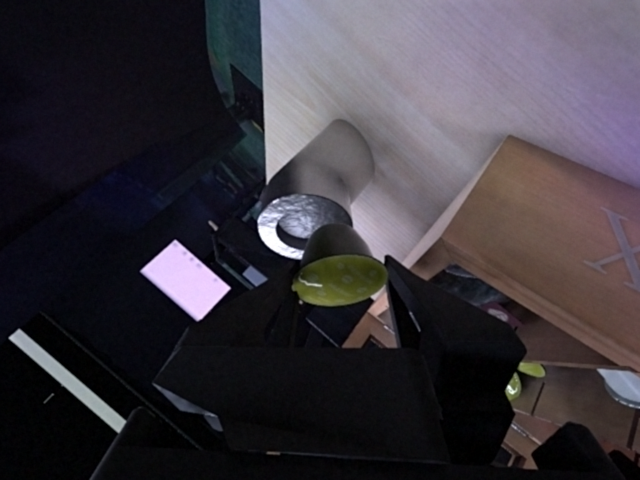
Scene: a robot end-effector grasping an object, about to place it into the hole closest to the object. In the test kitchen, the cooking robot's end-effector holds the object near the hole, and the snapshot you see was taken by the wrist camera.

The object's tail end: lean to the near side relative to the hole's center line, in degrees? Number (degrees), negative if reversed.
0

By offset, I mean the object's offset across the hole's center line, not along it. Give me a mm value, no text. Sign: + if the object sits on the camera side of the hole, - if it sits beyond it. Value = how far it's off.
14.3

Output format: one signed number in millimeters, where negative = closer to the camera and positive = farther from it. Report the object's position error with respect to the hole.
-14.3

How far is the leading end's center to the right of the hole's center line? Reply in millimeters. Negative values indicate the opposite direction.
18.8

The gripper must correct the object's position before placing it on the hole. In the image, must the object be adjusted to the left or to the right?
To the left
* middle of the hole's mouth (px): (305, 232)
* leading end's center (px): (333, 237)
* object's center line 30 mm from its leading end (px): (338, 276)
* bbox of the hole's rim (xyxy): [275, 209, 336, 250]
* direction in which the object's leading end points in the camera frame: [-0.08, -0.76, 0.65]
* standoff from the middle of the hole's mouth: 17.8 mm
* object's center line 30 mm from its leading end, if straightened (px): (335, 276)
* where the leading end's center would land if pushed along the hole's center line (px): (331, 218)
